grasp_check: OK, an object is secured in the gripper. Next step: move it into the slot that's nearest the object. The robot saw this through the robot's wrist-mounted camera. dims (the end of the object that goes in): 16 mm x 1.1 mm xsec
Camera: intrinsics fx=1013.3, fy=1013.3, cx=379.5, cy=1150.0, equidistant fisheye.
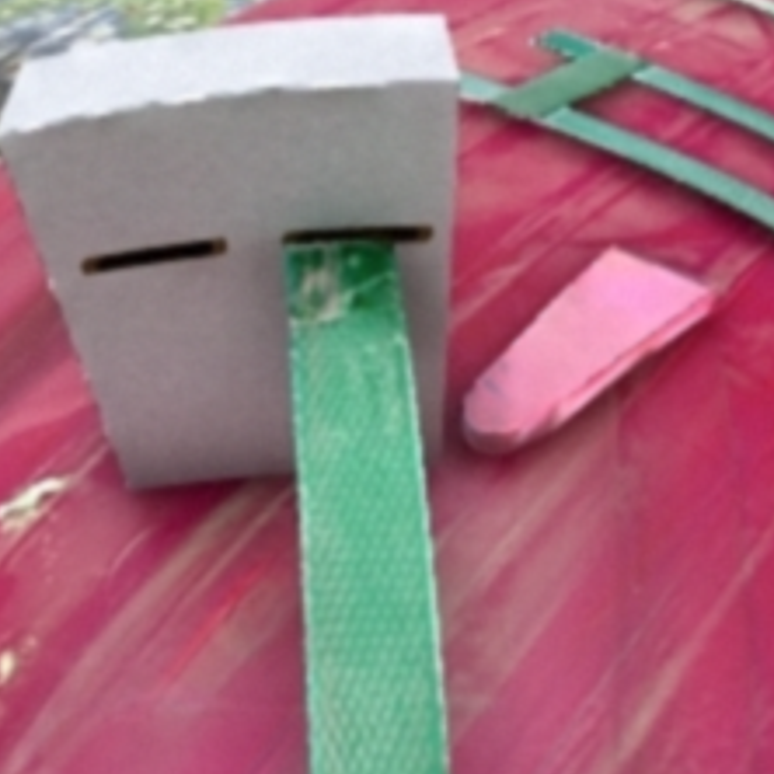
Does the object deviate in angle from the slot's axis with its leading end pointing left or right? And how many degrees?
0°
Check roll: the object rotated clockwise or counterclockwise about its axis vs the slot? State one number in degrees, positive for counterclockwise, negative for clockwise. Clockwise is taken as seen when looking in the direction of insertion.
-1
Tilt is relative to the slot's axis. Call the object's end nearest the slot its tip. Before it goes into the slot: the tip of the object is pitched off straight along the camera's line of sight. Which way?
Toward the lens
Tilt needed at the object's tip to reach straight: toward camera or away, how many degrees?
Away, 7°
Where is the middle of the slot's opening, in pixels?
[357, 235]
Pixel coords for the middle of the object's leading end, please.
[339, 244]
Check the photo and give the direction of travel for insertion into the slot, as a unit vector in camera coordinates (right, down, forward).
[-0.04, -1.00, 0.04]
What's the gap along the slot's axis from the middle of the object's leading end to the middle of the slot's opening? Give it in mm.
1.5 mm
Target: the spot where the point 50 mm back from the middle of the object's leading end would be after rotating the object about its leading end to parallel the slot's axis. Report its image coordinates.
[349, 479]
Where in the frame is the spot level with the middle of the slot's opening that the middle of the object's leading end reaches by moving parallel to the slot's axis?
[339, 238]
